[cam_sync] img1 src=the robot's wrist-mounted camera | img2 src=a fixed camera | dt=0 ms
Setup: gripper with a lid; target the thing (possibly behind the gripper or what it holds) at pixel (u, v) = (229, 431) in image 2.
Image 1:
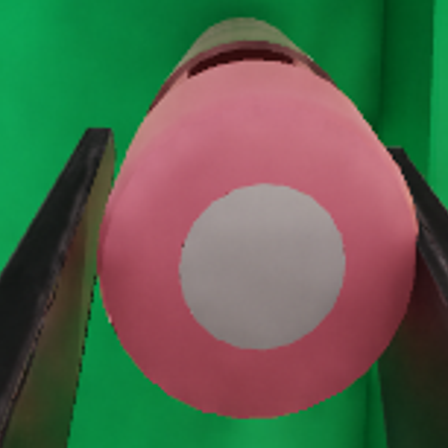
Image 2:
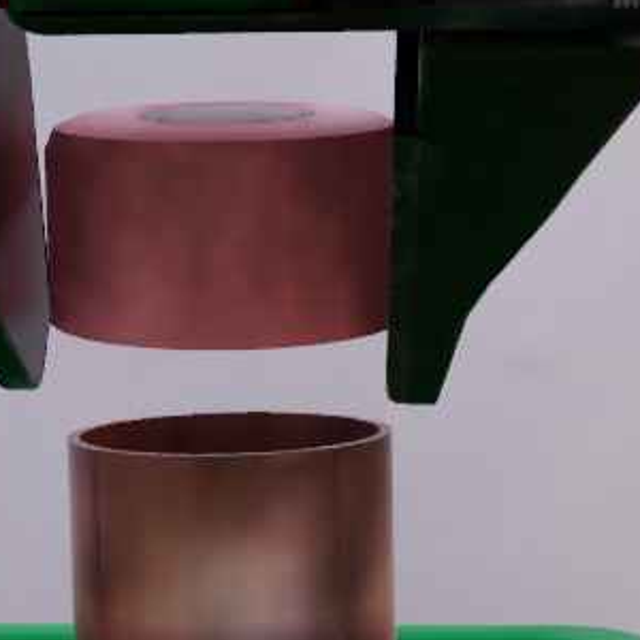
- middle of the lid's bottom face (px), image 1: (254,190)
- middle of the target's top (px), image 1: (249,149)
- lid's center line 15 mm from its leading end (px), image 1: (259,231)
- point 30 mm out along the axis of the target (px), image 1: (254,196)
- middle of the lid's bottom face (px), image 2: (227,314)
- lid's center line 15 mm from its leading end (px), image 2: (226,195)
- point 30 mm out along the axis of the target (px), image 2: (222,195)
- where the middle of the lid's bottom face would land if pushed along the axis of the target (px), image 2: (231,435)
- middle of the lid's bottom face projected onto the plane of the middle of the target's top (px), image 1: (251,167)
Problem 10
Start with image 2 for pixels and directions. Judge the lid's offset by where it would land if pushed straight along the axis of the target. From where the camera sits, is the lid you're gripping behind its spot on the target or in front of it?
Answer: In front
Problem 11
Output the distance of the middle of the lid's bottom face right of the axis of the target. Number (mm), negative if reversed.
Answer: +0.2
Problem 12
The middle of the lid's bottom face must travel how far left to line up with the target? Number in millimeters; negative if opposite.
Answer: +0.2
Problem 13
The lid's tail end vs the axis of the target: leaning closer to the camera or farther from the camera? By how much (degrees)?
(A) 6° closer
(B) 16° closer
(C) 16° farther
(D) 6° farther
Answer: A
